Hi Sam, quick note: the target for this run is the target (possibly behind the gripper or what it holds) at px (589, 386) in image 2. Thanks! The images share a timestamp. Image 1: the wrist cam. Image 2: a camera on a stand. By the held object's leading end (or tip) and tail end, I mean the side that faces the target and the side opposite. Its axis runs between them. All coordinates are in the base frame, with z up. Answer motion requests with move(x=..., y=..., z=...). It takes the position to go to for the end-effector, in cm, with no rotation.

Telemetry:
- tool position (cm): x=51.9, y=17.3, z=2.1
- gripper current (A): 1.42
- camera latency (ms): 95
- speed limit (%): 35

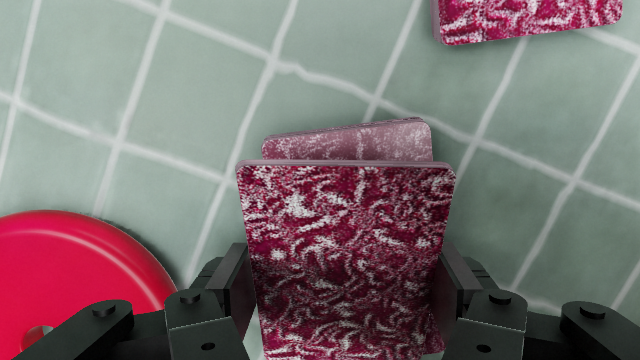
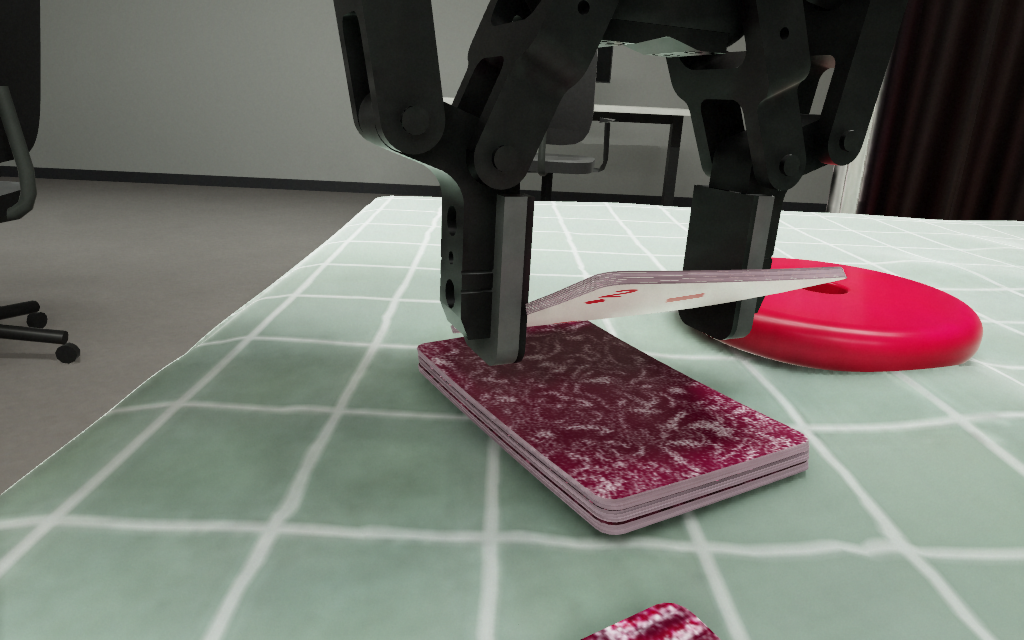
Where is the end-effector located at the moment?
x=51.9, y=17.3, z=2.1

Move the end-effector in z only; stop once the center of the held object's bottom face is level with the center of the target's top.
move(x=51.9, y=17.3, z=0.2)
